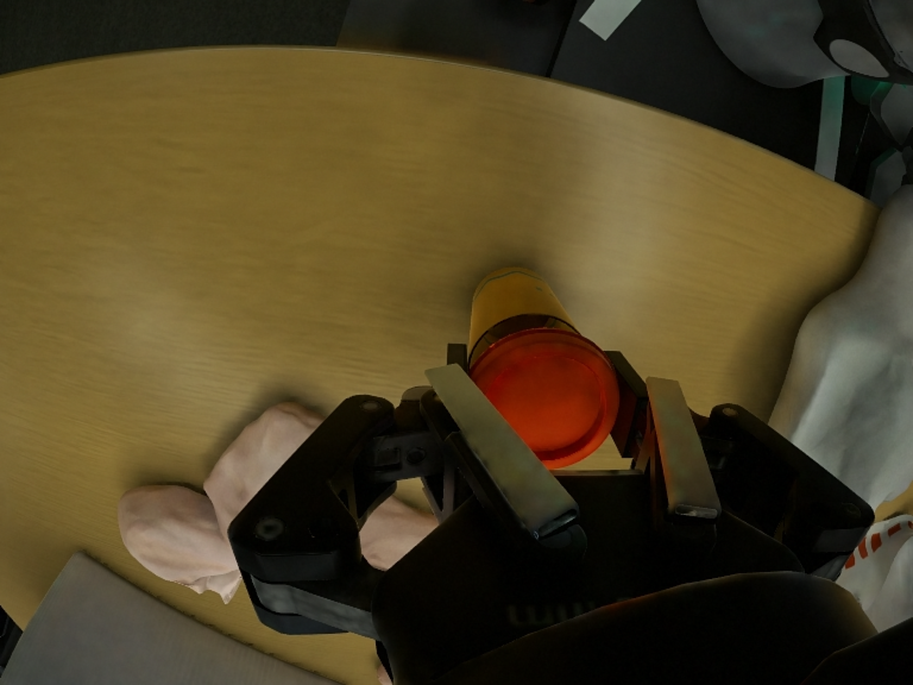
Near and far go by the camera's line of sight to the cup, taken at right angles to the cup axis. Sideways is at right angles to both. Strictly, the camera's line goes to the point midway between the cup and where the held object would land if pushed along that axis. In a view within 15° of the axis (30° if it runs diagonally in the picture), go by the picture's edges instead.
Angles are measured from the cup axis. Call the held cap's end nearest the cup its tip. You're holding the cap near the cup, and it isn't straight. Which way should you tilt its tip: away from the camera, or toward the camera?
toward

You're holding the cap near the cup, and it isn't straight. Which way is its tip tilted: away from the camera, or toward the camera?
away

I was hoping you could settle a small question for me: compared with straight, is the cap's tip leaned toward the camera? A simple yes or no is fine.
No
